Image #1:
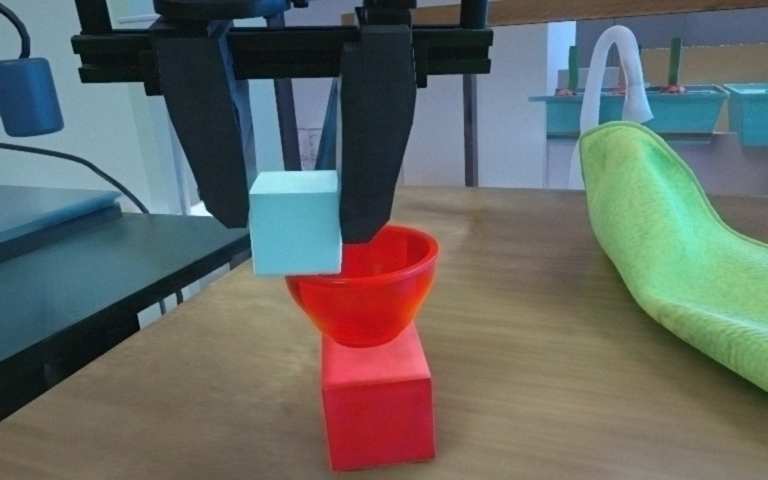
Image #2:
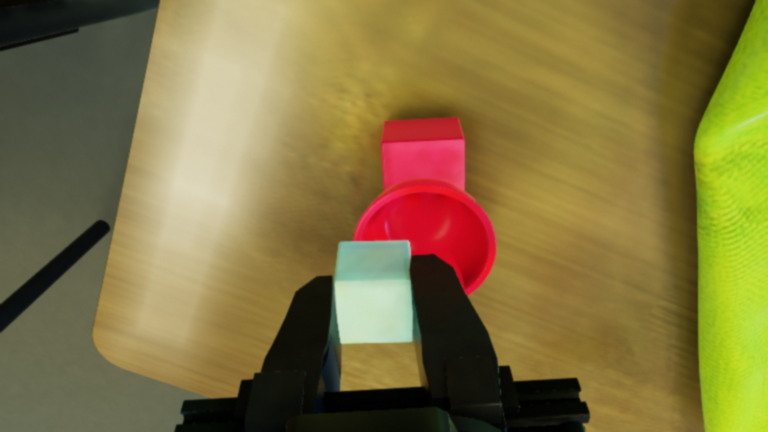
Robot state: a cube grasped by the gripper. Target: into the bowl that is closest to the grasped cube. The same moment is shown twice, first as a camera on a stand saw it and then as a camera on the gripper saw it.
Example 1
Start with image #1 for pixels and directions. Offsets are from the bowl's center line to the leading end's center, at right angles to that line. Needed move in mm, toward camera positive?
-5.8 mm
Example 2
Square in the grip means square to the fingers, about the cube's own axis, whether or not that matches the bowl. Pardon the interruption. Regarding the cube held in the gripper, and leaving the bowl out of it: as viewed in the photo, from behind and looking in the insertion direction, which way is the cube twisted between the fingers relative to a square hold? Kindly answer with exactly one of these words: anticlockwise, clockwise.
clockwise
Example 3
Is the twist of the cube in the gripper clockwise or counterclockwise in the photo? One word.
clockwise
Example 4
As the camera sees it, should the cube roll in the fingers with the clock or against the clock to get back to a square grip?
against the clock
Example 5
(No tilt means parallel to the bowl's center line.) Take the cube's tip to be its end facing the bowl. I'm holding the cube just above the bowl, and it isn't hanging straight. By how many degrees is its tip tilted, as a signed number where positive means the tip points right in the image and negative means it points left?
-3°
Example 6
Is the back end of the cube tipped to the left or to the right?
right
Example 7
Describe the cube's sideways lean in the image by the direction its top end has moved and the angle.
Right, 3°
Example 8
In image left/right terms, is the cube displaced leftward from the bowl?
Yes
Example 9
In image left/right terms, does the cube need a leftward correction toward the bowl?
No
